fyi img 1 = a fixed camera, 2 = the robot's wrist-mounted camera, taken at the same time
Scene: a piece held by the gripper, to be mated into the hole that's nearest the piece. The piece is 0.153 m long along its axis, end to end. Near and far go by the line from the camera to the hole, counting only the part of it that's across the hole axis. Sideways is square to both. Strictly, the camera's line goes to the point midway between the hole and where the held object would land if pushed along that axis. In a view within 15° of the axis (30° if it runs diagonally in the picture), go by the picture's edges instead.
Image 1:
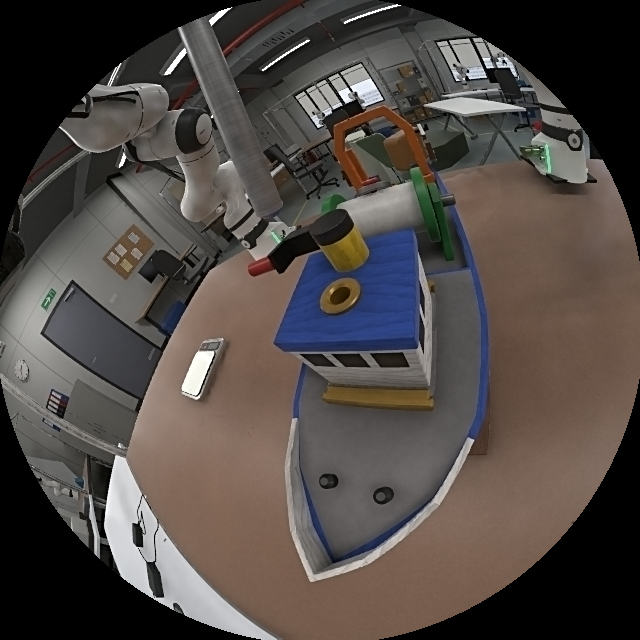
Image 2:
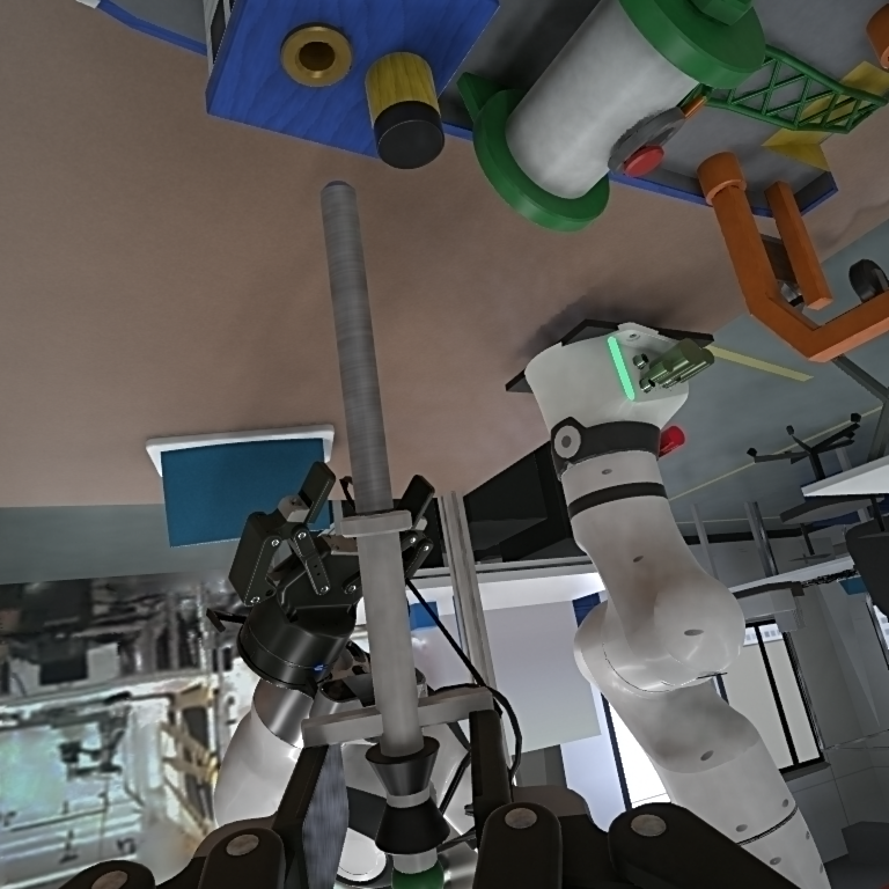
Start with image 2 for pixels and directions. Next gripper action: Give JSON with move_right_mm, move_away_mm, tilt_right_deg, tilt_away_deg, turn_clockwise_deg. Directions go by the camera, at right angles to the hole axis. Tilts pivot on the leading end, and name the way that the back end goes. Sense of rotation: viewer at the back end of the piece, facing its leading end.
{"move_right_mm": -0.3, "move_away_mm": 1.5, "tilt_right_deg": 1, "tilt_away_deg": -16, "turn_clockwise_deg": 0}
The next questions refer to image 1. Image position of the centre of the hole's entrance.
(338, 293)
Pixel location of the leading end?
(272, 215)
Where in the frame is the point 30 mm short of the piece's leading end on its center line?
(232, 120)
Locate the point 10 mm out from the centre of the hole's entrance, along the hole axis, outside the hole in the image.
(325, 275)
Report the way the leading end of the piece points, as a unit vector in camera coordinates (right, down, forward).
[0.26, 0.64, 0.72]
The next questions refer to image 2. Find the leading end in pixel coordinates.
(337, 184)
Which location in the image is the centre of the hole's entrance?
(317, 59)
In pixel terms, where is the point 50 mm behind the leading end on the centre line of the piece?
(363, 411)
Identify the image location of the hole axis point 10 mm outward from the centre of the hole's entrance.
(322, 92)
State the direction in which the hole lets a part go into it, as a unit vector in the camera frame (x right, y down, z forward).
[-0.16, -0.93, 0.32]
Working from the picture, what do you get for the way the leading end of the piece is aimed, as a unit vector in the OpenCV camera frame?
[-0.12, -0.99, 0.06]
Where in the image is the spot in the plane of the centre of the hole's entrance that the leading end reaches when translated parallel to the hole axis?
(318, 54)
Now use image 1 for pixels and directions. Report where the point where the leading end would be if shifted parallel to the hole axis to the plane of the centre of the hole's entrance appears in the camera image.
(335, 295)
